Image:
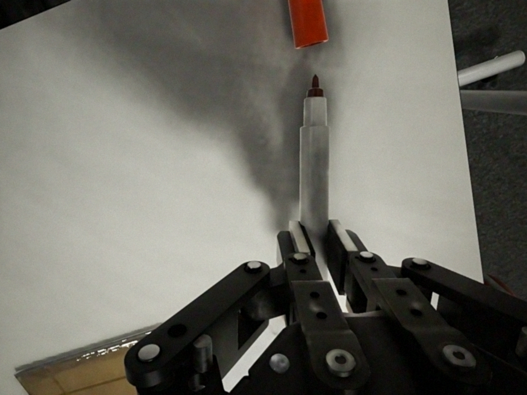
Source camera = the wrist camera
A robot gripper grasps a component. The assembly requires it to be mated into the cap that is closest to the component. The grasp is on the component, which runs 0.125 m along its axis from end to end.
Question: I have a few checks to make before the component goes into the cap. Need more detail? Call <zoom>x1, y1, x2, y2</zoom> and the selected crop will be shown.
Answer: <zoom>240, 10, 370, 140</zoom>
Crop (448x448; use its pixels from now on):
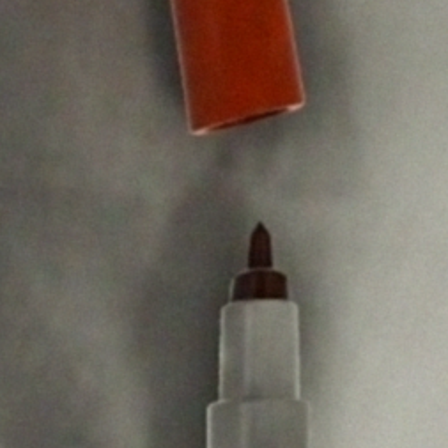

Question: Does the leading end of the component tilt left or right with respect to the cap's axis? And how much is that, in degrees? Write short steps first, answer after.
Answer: Leading end at (260, 220)
30 mm back along its center line: (258, 431)
If it were straight, that would be at (293, 424)
The difference has a component of 34.9 px left
At about 6.79 px/mm, that's 34.9 / 6.79 = 5.1 mm
Its back end leans asin(5.1 / 30) = 10° that way, so its leading end points right
Answer: right, 10°

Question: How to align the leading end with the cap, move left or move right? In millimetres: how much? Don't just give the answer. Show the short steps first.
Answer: Leading end at (260, 220), cap at (247, 120)
Gap along the axis ≈ 13.5 mm
Pushed straight in, it lands at (243, 119)
Its miss has a component of 3.4 px left
Scale that way ≈ 7.28 px/mm
Offset = 3.4 / 7.28 = 0.5 mm
Answer: right, 0.5 mm

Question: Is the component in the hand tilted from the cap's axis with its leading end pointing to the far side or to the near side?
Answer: far side
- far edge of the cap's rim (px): (247, 123)
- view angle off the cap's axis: 86°
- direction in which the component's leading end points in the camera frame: [-0.01, -0.99, -0.11]
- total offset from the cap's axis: 2.8 mm
